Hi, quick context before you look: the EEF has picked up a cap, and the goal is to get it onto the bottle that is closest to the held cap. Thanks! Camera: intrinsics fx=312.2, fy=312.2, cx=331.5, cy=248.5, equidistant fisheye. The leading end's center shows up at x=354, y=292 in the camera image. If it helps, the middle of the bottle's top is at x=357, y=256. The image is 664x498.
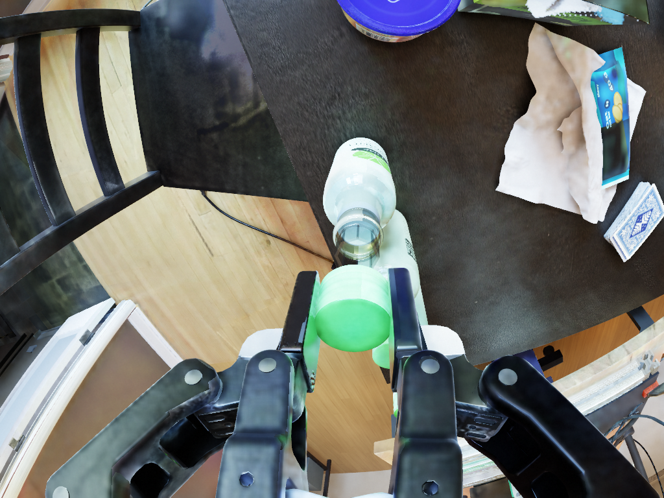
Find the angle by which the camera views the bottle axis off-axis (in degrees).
32.8°
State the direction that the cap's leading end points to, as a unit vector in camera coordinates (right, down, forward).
[0.09, -0.53, 0.84]
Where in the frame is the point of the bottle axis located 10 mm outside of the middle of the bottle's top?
x=356, y=269
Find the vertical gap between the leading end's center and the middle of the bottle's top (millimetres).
32 mm
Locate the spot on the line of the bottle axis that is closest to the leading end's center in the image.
x=354, y=302
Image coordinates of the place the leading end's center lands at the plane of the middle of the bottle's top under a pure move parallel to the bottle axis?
x=357, y=247
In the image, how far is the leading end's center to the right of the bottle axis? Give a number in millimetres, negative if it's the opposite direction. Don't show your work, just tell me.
0
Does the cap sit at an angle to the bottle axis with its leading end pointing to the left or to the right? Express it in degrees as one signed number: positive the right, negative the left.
-0.2
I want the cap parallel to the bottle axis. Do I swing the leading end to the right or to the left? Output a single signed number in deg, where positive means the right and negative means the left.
0.2
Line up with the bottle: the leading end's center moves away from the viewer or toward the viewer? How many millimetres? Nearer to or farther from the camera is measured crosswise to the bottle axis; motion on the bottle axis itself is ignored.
away, 5 mm
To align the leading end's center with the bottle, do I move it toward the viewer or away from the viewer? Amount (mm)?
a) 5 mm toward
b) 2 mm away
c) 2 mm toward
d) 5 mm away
d
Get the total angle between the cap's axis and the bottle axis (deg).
0.7°
